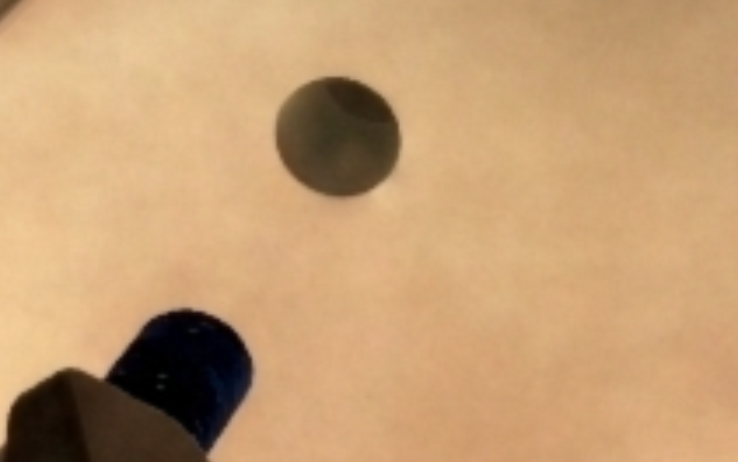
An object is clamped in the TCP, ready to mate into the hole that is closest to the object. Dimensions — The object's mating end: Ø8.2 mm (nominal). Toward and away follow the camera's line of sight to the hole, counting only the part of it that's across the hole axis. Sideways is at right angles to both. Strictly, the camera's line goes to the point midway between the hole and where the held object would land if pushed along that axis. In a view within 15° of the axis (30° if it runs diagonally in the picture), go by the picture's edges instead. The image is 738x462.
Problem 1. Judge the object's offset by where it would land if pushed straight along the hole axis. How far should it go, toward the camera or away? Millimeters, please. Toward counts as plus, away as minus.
+9.0 mm

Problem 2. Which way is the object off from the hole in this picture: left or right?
left

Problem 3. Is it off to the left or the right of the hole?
left

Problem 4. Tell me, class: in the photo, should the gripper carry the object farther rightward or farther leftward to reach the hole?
It should carry it farther rightward.
